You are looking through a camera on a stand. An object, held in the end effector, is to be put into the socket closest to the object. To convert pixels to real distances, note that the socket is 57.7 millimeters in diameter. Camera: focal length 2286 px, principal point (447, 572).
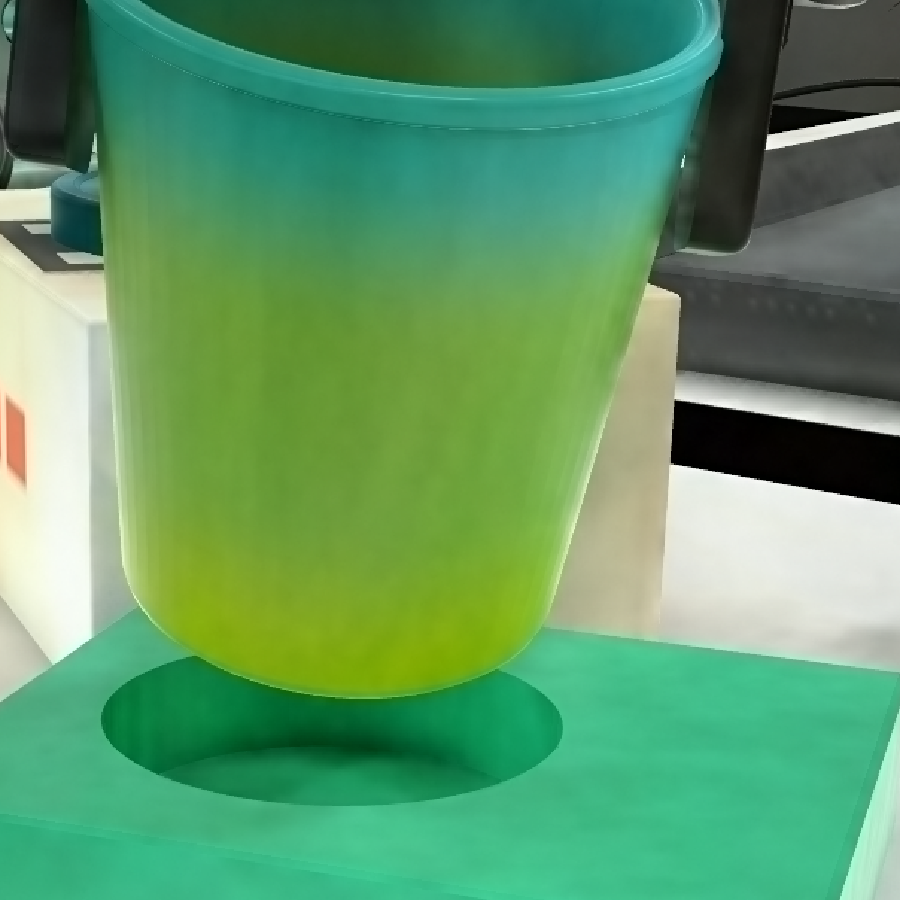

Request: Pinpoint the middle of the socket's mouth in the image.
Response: (333, 715)

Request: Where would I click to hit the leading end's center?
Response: (337, 579)

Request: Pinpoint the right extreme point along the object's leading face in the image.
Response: (547, 596)

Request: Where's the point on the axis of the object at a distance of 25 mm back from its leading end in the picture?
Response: (358, 397)

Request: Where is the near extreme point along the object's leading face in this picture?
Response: (330, 706)

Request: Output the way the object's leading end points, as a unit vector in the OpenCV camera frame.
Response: [-0.12, 0.83, 0.55]

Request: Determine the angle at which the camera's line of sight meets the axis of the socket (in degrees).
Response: 69.3

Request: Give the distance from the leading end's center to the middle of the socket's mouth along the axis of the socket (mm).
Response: 20

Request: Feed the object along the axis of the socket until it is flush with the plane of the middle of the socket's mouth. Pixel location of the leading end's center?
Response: (334, 737)

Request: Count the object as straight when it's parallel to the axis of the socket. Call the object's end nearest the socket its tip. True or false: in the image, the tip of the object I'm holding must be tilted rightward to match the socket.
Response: True

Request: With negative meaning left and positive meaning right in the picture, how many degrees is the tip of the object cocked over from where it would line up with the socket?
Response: -4.2°

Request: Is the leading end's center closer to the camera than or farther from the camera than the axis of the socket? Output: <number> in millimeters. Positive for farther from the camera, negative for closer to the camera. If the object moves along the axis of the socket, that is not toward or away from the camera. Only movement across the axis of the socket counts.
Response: -7

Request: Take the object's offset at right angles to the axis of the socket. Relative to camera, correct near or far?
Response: Far

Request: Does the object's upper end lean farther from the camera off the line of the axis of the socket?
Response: no

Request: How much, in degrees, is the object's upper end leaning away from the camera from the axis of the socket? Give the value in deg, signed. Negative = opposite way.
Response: -16.4

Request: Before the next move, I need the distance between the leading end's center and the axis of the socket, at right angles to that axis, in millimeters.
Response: 7
